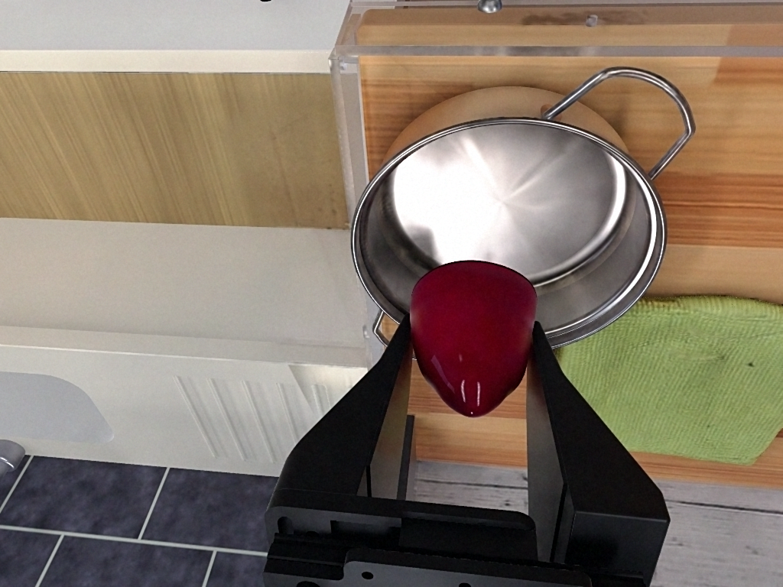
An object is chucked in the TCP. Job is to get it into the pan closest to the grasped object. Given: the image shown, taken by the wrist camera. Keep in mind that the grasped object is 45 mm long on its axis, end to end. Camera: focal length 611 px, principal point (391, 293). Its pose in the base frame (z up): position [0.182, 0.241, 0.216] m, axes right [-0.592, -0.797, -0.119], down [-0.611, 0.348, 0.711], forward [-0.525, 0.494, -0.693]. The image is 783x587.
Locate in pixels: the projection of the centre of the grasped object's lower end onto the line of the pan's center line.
(501, 263)

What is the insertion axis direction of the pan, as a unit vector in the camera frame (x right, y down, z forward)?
[0.12, -0.71, 0.69]

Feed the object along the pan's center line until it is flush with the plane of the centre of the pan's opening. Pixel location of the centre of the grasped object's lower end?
(473, 297)

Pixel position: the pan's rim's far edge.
(497, 353)

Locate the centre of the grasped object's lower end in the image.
(473, 302)

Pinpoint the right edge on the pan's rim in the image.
(658, 259)

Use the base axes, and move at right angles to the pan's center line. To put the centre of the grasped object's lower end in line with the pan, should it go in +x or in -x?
+x

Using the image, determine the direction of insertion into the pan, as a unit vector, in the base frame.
[0.00, 0.00, -1.00]

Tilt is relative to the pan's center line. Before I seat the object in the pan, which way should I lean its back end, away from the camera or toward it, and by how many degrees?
Toward the camera, by 2 degrees.

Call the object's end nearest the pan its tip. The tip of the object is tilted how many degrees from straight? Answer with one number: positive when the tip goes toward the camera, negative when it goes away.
+2°

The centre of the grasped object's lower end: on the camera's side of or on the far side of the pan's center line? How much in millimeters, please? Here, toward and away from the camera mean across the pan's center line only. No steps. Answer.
far side, 18.0 mm

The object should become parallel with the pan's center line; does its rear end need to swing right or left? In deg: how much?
right, 1°

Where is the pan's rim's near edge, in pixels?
(506, 124)

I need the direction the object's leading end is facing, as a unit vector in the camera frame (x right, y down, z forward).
[0.13, -0.74, 0.66]

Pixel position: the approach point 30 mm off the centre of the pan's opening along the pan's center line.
(501, 329)

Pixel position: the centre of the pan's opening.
(501, 258)

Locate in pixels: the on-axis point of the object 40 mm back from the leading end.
(468, 402)

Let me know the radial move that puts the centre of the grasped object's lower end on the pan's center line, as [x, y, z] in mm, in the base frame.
[10.9, -16.8, 0.0]

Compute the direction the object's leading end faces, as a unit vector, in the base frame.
[0.03, -0.03, -1.00]

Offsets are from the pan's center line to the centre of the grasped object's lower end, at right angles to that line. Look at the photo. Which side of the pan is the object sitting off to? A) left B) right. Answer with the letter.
A

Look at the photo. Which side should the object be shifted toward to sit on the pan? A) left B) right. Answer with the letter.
B
